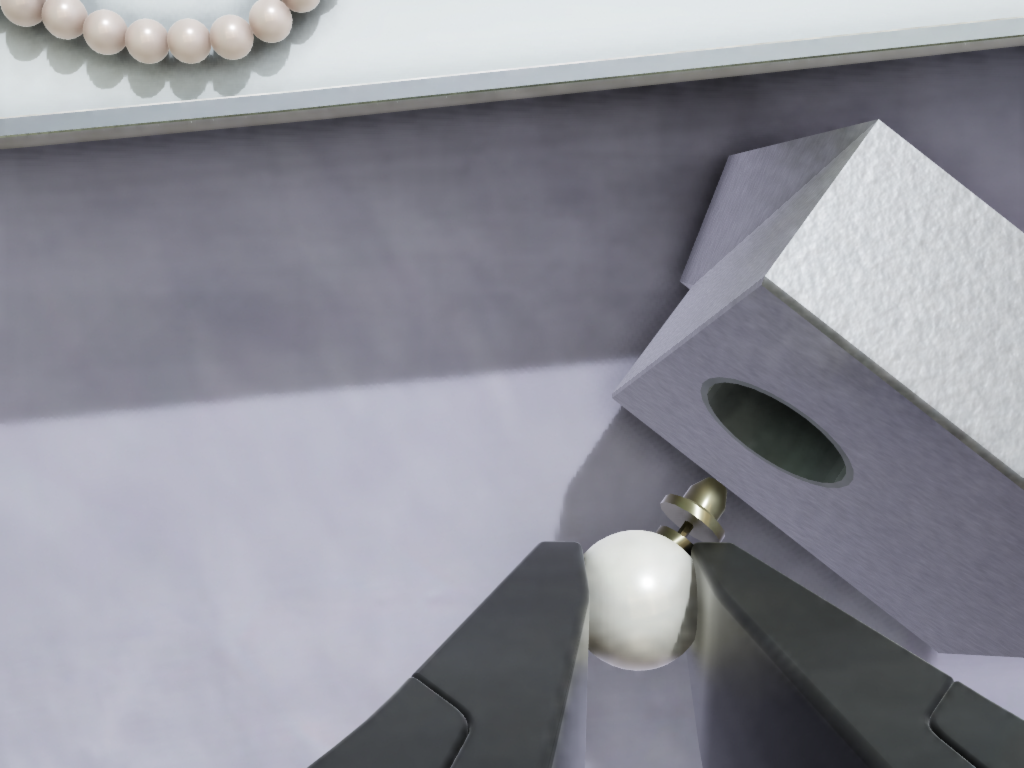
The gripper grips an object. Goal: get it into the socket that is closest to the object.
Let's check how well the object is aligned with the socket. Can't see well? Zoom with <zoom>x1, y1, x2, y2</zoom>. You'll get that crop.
<zoom>404, 148, 1024, 768</zoom>
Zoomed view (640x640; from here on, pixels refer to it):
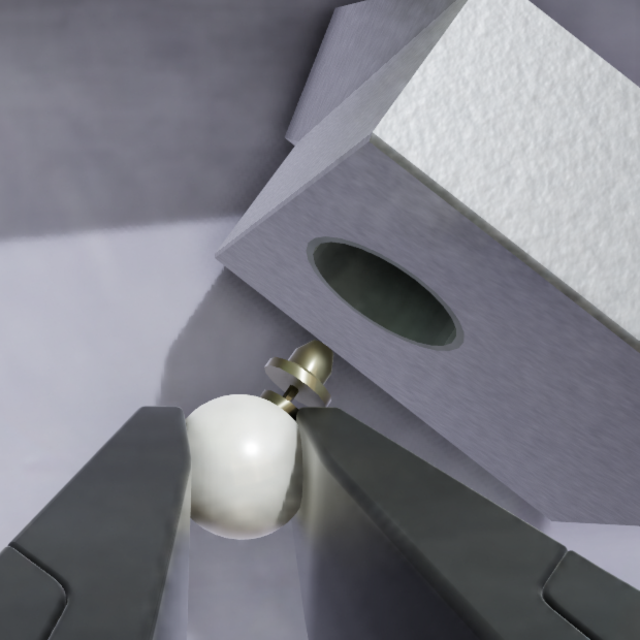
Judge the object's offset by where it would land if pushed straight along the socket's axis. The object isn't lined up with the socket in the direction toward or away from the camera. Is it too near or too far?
Too near
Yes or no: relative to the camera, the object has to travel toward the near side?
No
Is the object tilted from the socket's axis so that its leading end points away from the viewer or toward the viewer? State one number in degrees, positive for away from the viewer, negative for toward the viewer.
1
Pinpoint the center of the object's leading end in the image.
[324, 346]
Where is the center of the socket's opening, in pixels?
[382, 294]
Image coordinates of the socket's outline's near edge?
[400, 269]
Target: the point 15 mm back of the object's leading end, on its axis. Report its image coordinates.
[233, 474]
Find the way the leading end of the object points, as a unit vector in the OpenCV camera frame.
[0.60, -0.76, 0.27]
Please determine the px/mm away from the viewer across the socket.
3.4
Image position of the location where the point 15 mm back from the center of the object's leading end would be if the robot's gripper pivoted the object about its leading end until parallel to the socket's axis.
[234, 475]
